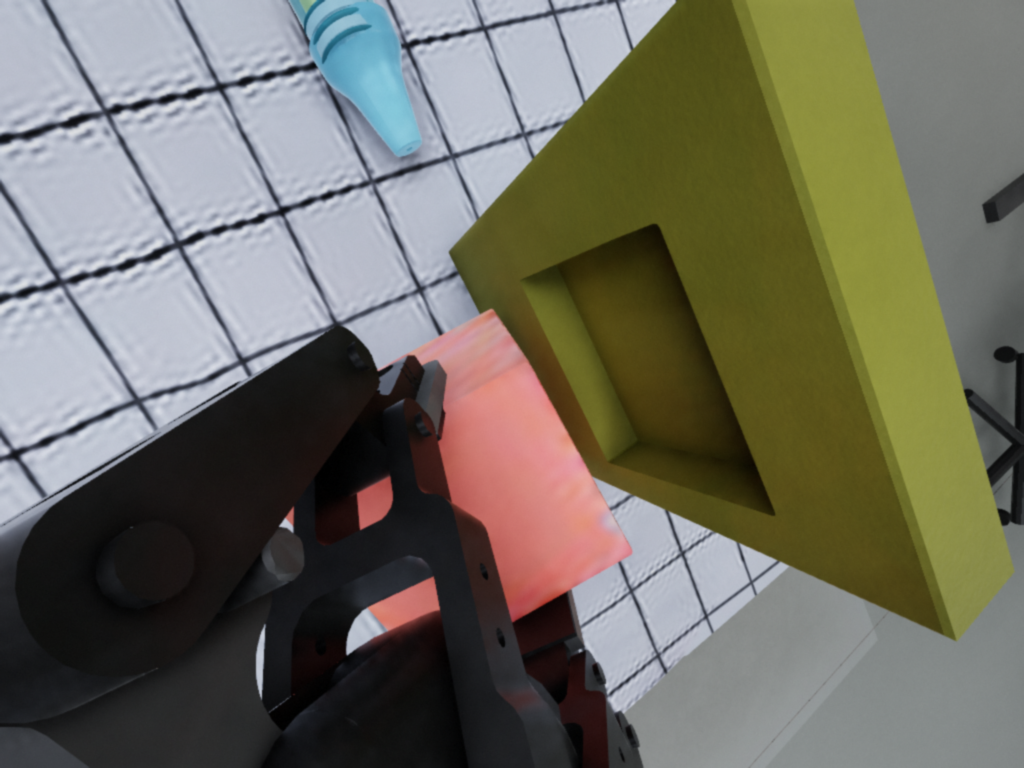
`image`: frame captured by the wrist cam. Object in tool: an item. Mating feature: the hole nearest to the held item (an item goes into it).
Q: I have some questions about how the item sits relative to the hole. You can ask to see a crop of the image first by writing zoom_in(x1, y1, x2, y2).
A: zoom_in(330, 40, 940, 650)
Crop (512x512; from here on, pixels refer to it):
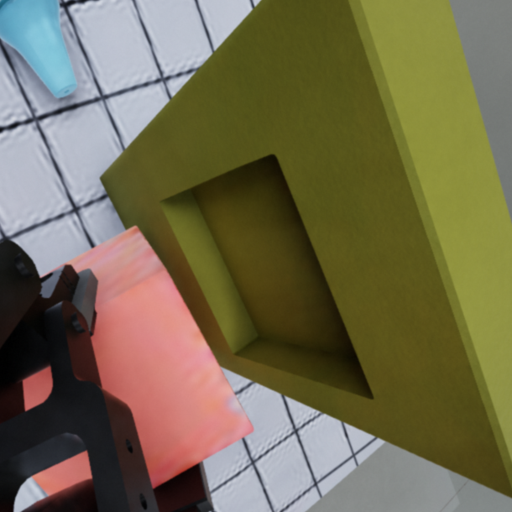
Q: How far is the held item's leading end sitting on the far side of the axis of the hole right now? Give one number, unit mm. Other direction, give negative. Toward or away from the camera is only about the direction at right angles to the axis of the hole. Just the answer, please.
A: 29
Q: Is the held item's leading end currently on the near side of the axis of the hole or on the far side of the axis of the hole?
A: far side
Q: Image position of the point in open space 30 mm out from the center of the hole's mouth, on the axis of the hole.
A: [174, 330]
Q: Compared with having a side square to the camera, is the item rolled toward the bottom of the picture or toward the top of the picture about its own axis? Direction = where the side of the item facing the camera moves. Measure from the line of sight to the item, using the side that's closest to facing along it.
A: down
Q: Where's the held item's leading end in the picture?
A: [189, 317]
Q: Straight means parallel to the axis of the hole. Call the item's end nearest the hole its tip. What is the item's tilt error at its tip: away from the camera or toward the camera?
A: The tip is off by 17° toward the camera.
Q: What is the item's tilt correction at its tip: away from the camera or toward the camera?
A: The tip needs 17° away from the camera.
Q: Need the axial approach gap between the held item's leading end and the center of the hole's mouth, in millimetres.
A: 13 mm
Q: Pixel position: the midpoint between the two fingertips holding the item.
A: [123, 367]
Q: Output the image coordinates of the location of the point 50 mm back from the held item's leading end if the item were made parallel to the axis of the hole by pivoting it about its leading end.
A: [80, 387]
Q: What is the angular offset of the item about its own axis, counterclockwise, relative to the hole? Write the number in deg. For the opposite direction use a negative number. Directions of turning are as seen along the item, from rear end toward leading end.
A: -9
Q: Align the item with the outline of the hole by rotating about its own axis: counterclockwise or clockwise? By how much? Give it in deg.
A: counterclockwise, 9°
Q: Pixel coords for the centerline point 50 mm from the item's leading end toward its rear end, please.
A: [81, 377]
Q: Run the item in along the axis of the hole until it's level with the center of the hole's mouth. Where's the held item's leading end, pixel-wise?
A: [215, 300]
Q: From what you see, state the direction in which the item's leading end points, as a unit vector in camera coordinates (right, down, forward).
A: [0.87, -0.49, -0.01]
